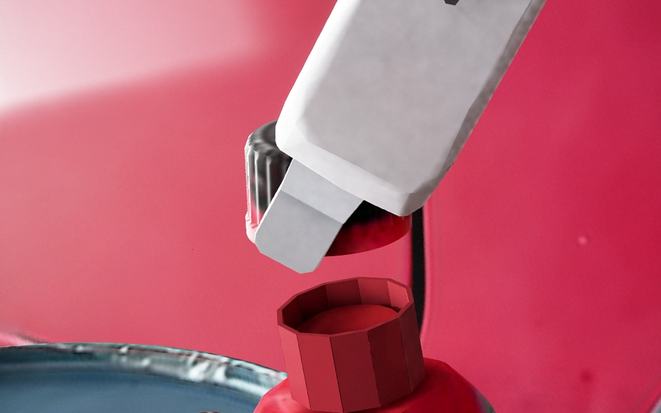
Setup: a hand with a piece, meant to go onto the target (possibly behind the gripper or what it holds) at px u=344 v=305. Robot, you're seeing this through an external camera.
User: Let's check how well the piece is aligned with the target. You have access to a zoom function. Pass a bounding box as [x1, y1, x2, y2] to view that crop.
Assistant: [230, 160, 470, 400]
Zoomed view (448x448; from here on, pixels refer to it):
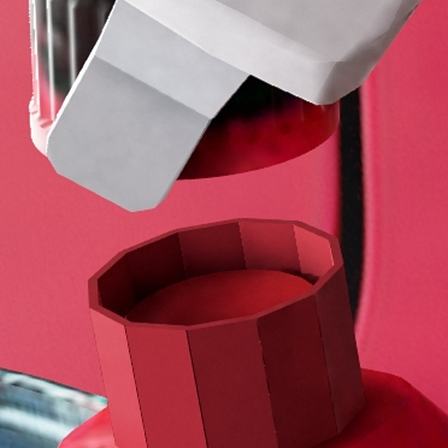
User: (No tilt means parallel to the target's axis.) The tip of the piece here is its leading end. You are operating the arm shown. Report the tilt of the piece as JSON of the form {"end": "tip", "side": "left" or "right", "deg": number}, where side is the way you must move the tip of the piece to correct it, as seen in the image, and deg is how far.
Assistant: {"end": "tip", "side": "right", "deg": 6}
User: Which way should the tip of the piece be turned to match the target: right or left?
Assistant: Right
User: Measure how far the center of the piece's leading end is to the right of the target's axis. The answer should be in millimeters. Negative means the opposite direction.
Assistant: -0.4
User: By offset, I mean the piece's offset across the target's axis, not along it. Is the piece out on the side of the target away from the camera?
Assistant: Yes
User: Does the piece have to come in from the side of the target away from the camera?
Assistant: Yes
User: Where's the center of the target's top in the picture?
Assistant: [214, 271]
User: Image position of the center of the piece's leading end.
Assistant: [185, 123]
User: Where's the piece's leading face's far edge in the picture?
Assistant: [176, 72]
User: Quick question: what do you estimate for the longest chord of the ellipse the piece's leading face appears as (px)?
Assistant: 308 px
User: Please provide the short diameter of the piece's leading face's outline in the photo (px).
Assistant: 108 px
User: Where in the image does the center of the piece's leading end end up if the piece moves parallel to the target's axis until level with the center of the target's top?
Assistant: [211, 268]
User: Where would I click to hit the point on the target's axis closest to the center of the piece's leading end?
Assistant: [188, 126]
